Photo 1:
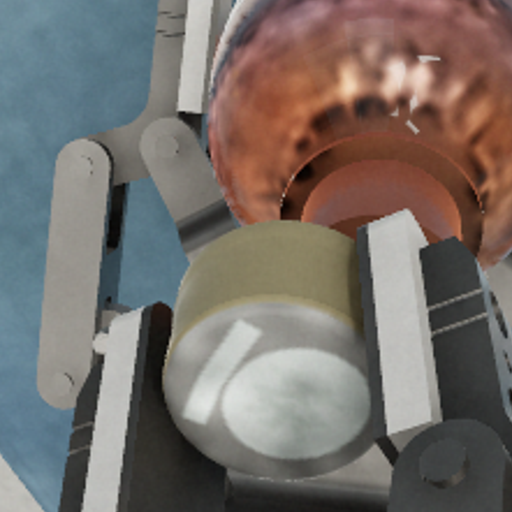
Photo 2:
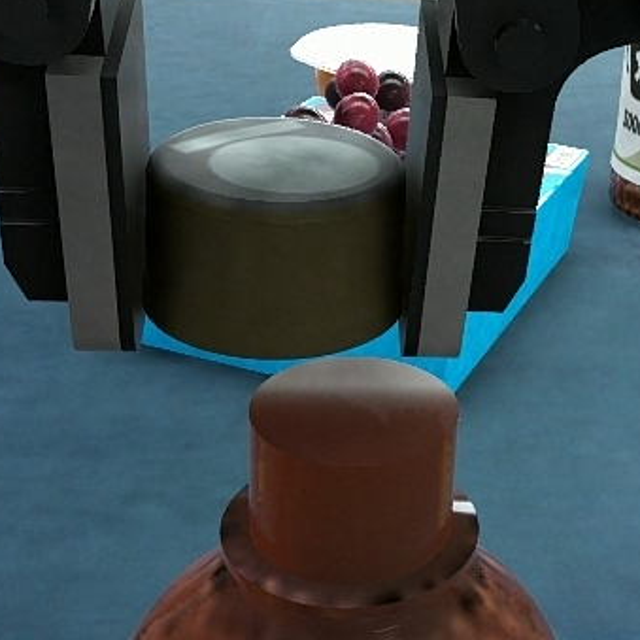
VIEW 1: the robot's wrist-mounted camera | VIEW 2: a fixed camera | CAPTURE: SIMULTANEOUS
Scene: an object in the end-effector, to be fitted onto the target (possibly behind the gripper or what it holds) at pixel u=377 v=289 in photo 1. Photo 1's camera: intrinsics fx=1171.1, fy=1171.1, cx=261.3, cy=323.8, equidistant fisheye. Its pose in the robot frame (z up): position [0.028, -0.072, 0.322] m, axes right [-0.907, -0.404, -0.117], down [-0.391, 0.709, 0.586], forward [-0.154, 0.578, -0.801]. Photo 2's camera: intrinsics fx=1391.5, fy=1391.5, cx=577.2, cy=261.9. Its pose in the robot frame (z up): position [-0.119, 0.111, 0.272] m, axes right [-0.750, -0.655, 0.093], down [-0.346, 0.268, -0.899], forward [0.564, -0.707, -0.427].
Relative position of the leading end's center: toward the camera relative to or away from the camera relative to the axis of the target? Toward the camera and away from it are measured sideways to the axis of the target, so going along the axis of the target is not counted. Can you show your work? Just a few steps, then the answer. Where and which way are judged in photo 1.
Photo 1: leading end at (289, 316), target at (377, 289)
Photo 2: leading end at (275, 297), target at (355, 407)
Let g be the gap along the axis, d the offset away from photo 1's camera, and s the offset to the right in photo 1
s ≈ -11.9 mm
In photo 1 it looks 4.5 mm out along the axis: 0.56 g + 0.82 d + 0.05 s = 4.5
In photo 2 it looks 13.0 mm out along the axis: 0.85 g - 0.47 d - 0.25 s = 13.0
Solving: g = 11.1 mm, d = -1.3 mm
Answer: toward
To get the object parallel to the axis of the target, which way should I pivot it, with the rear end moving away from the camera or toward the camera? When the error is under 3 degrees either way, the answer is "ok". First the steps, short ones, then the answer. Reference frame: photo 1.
If it were straight, the object would be seen about 36° from end-on
It's seen about 36° from end-on
Its rear end leans 36 - 36 = 0°
Answer: ok
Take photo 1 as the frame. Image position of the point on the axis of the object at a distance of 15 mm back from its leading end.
(279, 385)
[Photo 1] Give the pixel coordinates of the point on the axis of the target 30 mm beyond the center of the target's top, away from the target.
(368, 425)
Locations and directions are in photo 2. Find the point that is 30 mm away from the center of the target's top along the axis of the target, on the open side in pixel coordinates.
(362, 176)
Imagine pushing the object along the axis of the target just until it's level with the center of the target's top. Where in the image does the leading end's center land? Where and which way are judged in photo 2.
(275, 377)
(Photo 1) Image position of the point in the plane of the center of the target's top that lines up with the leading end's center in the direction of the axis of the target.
(296, 271)
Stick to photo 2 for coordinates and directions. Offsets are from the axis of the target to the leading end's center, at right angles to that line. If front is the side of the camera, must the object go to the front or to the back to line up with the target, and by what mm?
To the front, 7.1 mm.
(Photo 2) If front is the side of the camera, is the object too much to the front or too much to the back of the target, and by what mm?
Too much to the back, 7.1 mm.
